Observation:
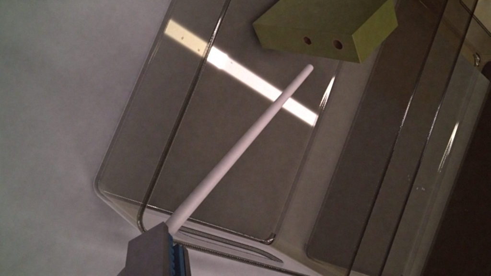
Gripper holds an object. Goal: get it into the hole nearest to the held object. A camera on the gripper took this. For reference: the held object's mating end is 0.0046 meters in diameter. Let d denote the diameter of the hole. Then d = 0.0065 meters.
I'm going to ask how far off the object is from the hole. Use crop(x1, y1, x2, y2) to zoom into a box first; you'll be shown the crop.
crop(250, 20, 360, 130)
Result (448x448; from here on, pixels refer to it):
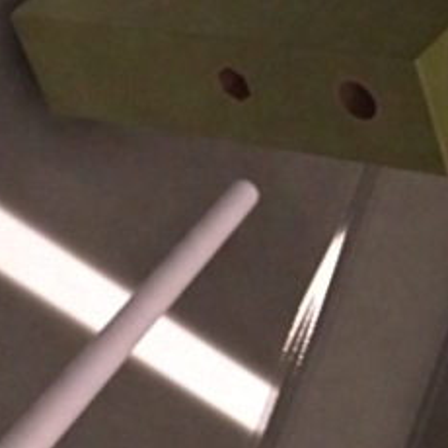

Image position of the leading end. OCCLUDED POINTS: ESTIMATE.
[248, 188]

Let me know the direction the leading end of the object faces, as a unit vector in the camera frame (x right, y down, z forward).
[0.57, -0.65, 0.50]

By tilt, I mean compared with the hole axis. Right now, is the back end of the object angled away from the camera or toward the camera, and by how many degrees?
Toward the camera, 9 degrees

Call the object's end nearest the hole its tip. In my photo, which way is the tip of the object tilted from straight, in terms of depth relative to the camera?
Away from the camera

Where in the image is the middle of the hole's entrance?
[357, 100]

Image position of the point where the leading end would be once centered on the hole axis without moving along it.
[266, 190]

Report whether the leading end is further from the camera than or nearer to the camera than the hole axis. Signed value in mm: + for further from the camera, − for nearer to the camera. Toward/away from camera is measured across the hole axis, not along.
3.1

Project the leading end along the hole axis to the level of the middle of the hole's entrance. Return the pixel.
[338, 100]

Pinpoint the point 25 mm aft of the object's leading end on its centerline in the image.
[153, 298]

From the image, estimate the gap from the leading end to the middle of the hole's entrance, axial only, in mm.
21.0

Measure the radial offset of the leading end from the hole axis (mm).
3.6
